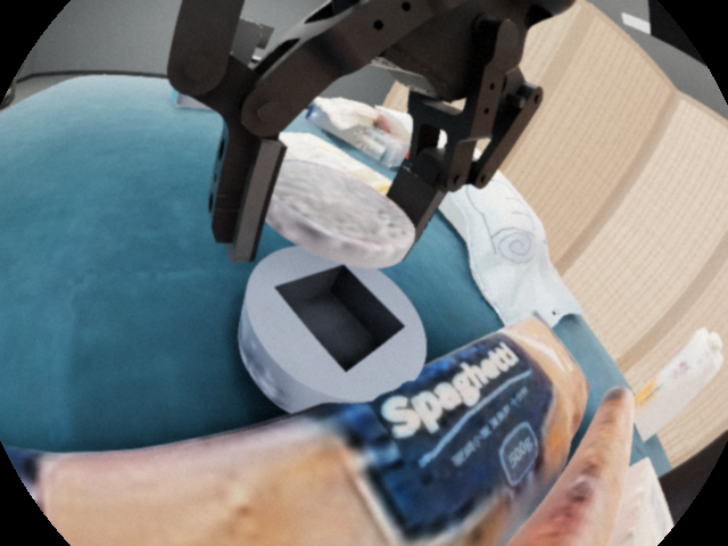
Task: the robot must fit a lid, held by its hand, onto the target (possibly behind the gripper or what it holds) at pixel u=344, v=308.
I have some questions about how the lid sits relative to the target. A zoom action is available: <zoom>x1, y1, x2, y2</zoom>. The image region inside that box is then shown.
<zoom>130, 130, 480, 480</zoom>
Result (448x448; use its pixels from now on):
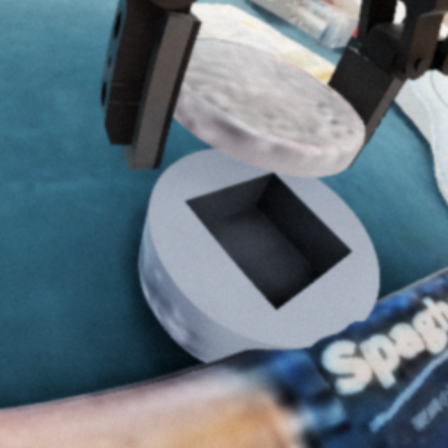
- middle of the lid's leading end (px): [260, 104]
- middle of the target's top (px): [275, 229]
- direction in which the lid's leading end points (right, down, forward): [-0.44, 0.72, 0.53]
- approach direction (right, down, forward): [-0.44, 0.71, 0.55]
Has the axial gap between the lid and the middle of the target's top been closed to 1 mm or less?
no
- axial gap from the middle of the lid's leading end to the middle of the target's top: 12.9 mm
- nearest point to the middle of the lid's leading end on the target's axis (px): [299, 191]
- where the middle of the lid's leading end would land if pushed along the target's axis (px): [243, 139]
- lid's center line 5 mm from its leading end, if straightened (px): [267, 89]
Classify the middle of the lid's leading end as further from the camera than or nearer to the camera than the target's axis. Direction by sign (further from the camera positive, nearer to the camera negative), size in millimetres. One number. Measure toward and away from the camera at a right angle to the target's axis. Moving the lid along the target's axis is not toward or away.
28.8
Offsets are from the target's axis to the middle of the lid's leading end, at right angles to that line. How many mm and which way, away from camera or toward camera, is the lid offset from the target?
28.8 mm away from the camera.
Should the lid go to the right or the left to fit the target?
It should go to the right.
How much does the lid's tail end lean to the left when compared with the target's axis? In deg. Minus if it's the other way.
0
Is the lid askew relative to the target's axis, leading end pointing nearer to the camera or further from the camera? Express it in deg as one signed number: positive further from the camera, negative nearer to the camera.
-1
